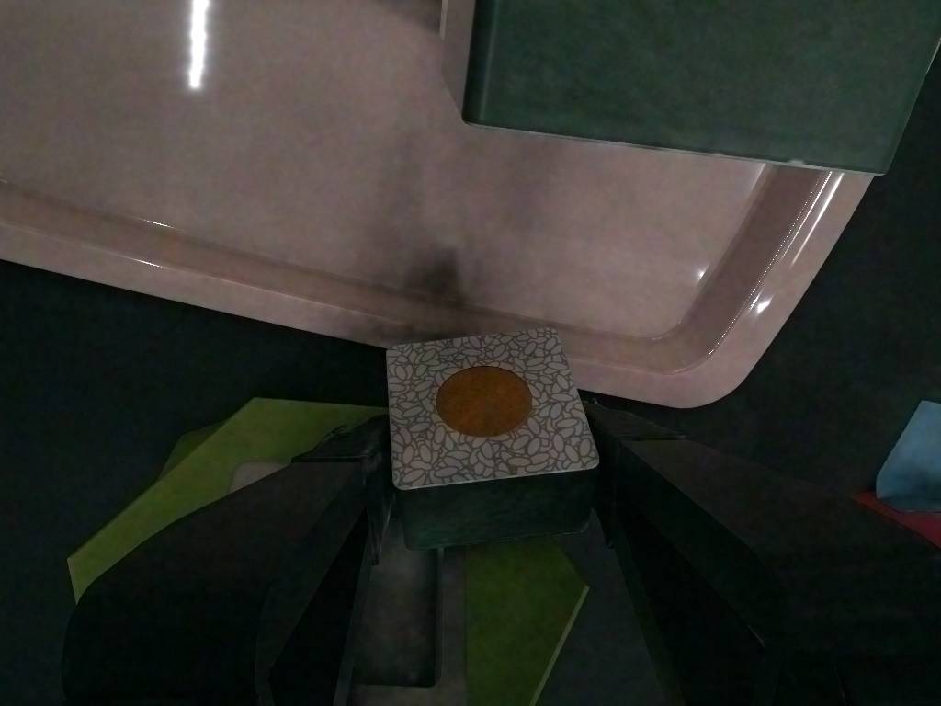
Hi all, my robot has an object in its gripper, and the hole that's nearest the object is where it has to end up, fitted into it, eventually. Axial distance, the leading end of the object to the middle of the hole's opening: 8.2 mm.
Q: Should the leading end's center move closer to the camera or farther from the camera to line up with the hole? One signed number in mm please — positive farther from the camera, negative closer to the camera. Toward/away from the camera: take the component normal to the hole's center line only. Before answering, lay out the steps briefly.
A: Leading end at (485, 465), hole at (338, 572)
Gap along the axis ≈ 8.2 mm
Pushed straight in, it lands at (479, 487)
Its miss has a component of 102.3 px farther from the camera
Scale that way ≈ 4.22 px/mm
Offset = 102.3 / 4.22 = 24.2 mm
Answer: -24.2
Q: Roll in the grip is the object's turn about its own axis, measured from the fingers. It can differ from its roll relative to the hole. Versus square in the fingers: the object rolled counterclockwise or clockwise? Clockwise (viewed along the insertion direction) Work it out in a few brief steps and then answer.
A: Across its leading end, its midline runs from (399, 475) to (569, 455)
Square in the fingers, that would run from (399, 469) to (570, 461)
So it's rolled about 5° counterclockwise
Answer: counterclockwise
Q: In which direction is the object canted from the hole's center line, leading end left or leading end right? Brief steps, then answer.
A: Leading end at (485, 465)
20 mm back along its center line: (483, 403)
If it were straight, that would be at (500, 403)
The difference has a component of 17.1 px left
At about 5.15 px/mm, that's 17.1 / 5.15 = 3.3 mm
Its rear end leans asin(3.3 / 20) = 9° that way, so its leading end points right
Answer: right
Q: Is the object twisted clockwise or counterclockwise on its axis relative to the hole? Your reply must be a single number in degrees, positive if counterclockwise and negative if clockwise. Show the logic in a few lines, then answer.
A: Across its leading end, its midline runs from (399, 475) to (569, 455)
Matched to the hole, that would run from (399, 467) to (571, 462)
So it's rolled about 7° counterclockwise
Answer: 7
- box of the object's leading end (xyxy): [395, 392, 591, 555]
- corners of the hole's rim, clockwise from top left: (253, 476), (444, 489), (441, 687), (201, 678)
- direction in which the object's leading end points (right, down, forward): [0.03, 0.72, 0.70]
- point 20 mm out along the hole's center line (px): (339, 515)
